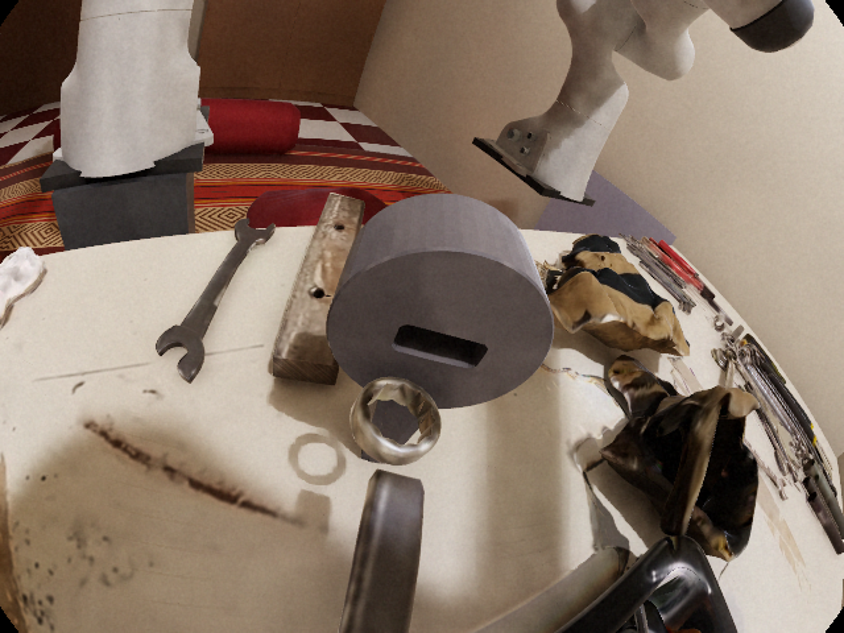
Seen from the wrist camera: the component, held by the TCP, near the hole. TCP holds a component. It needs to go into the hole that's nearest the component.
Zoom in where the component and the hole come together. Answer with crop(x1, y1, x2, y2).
crop(220, 200, 630, 610)
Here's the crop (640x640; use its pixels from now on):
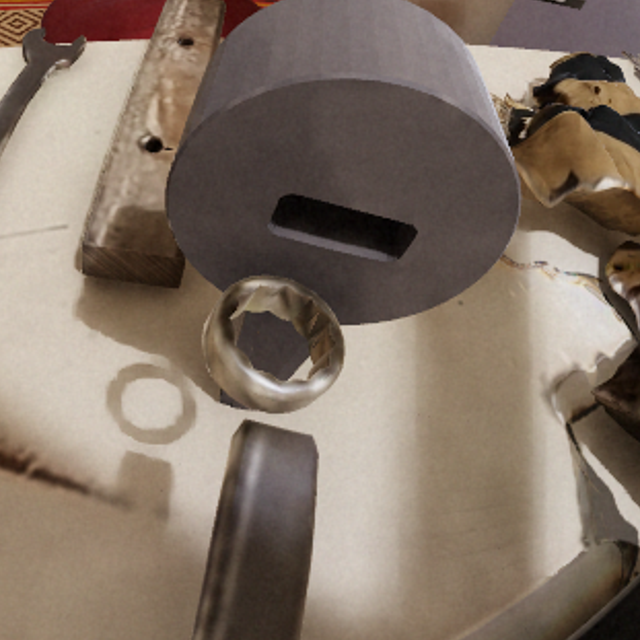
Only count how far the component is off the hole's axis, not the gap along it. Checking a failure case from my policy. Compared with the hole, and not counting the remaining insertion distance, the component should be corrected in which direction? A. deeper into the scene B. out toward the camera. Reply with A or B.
B
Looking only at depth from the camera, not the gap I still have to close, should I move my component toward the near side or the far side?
Toward the near side.
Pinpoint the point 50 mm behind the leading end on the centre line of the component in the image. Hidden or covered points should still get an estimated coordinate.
(227, 592)
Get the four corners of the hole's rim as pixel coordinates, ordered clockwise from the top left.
(282, 190), (422, 227), (396, 264), (264, 233)
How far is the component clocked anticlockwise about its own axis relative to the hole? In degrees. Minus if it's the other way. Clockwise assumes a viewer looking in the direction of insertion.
-5.4
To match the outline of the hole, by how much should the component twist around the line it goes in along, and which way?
Anticlockwise, 5.4°.
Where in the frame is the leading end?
(284, 288)
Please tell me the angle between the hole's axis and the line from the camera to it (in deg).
47.8°
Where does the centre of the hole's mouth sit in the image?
(343, 230)
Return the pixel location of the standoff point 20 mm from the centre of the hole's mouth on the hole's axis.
(343, 336)
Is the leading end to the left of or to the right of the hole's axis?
Left
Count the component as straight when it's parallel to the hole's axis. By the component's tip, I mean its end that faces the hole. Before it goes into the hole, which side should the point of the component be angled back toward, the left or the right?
It should be angled back toward the left.
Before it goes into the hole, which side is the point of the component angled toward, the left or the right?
It's angled toward the right.
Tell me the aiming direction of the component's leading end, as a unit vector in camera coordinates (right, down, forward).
[0.12, -0.67, 0.73]
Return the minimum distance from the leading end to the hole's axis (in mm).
13.3 mm
